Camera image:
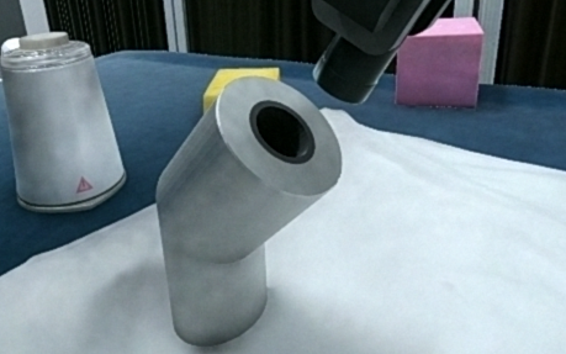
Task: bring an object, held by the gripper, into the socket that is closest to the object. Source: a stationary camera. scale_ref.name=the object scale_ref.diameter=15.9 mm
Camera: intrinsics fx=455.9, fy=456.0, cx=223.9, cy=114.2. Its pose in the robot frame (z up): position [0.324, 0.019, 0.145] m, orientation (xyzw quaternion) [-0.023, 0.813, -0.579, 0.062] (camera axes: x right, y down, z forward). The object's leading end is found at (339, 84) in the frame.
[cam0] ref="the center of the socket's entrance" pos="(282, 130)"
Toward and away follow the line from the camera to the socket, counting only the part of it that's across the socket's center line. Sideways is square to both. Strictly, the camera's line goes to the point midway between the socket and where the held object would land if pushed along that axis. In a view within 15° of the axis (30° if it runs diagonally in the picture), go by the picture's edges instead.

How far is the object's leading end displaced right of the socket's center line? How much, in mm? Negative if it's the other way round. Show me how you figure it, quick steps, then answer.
Leading end at (339, 84), socket at (282, 130)
Gap along the axis ≈ 25.5 mm
Pushed straight in, it lands at (288, 137)
Its miss has a component of 7.9 px right
Scale that way ≈ 3.25 px/mm
Offset = 7.9 / 3.25 = 2.4 mm
Answer: 2.4

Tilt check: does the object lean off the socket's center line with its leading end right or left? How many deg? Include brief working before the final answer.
Leading end at (339, 84)
10 mm back along its center line: (357, 55)
If it were straight, that would be at (363, 60)
The difference has a component of 7.5 px left
At about 3.92 px/mm, that's 7.5 / 3.92 = 1.9 mm
Its rear end leans asin(1.9 / 10) = 11° that way, so its leading end points right
Answer: 11 degrees right

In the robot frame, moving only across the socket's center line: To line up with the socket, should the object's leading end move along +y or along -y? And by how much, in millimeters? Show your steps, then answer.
Move right ≈ -2.4 mm, along [-0.70, 0.27, -0.66]
Move farther from the camera ≈ 0.5 mm, along [-0.45, -0.88, 0.12]
y: -2.4 × 0.27 + 0.5 × -0.88 = -1.1 mm
Answer: 1.1 mm -y

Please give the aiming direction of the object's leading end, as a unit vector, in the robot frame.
[0.43, -0.29, -0.86]

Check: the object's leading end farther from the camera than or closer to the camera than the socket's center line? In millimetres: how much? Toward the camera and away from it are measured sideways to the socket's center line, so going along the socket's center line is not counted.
0.5 mm closer

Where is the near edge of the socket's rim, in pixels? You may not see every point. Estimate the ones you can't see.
(268, 145)

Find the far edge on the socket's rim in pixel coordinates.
(295, 117)

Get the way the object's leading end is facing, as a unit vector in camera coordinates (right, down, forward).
[-0.33, 0.73, 0.60]
